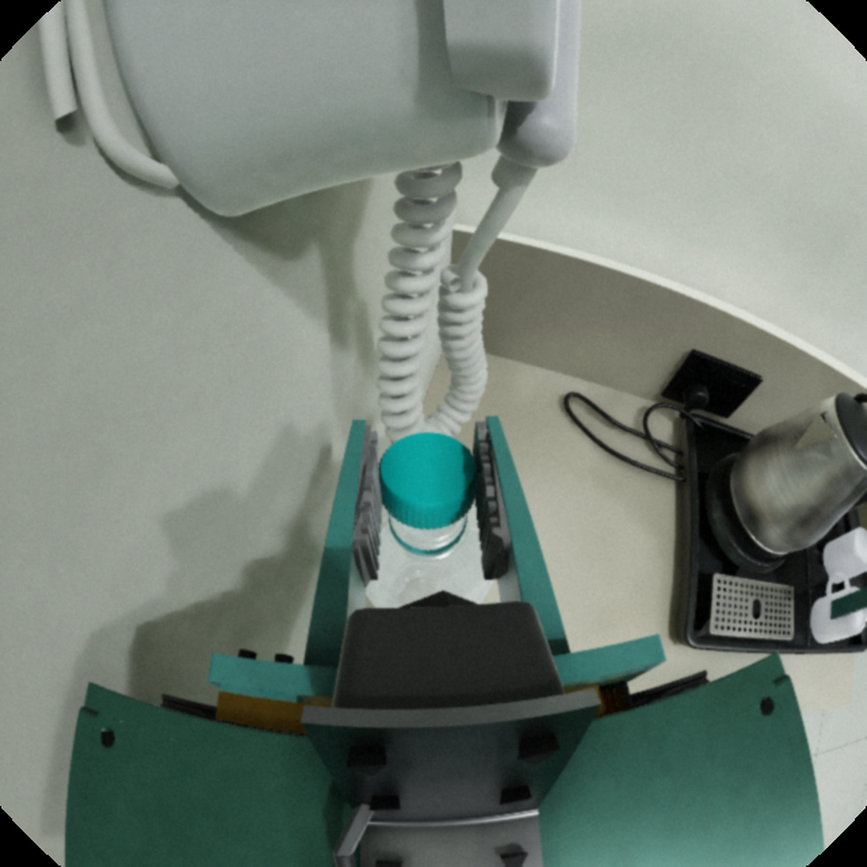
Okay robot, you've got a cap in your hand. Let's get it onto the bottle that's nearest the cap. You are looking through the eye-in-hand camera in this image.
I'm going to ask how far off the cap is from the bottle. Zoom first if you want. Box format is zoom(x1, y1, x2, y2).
zoom(330, 420, 490, 580)
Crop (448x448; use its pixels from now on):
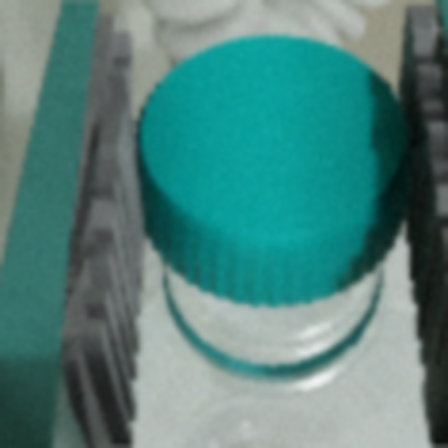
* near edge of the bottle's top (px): [270, 345]
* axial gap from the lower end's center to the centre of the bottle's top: 10.2 mm
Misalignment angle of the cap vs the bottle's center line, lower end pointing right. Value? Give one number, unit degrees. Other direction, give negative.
1.3
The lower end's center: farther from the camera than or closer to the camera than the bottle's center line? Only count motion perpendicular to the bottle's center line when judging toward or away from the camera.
farther
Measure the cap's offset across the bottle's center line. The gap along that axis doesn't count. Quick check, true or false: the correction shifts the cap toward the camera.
True
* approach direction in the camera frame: [-0.02, 0.52, 0.85]
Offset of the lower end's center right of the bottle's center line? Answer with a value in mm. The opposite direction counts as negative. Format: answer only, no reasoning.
-0.2
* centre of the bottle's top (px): [273, 238]
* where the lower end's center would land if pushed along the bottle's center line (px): [272, 225]
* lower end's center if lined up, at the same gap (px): [274, 207]
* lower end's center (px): [273, 193]
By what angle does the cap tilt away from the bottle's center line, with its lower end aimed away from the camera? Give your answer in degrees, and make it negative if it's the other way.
-14.0
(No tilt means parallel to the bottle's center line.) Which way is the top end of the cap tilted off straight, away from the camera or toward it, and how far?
Away from the camera, 14.0 degrees
